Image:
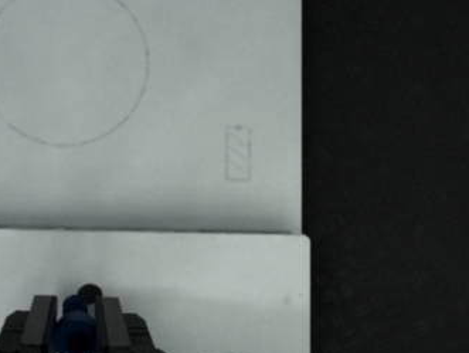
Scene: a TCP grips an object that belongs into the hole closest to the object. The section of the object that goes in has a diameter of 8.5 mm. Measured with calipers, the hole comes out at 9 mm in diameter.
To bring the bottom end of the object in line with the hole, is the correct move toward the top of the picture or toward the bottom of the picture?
Up
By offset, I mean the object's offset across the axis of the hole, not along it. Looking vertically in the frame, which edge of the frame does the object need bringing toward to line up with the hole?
The top edge
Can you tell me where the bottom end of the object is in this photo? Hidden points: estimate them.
[74, 306]
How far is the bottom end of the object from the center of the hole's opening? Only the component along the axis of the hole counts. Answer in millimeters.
Unclear when looking along the axis: probably 0 to 7 mm. A look from the side would help.
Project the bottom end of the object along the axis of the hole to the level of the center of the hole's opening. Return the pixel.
[74, 305]
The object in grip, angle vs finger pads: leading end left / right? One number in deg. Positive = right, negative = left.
-2
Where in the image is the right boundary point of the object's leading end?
[87, 306]
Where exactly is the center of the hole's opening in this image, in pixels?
[89, 297]
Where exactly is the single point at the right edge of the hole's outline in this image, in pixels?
[103, 297]
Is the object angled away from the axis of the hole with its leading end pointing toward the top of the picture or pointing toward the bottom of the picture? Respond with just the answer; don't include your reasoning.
Up
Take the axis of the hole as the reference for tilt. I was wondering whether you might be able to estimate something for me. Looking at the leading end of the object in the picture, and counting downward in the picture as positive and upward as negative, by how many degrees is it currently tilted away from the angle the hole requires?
-11°
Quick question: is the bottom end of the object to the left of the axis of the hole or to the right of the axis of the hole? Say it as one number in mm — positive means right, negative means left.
-5.1
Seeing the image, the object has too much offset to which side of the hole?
The left
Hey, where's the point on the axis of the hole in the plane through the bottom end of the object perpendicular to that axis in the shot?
[90, 298]
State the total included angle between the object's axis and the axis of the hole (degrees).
11°
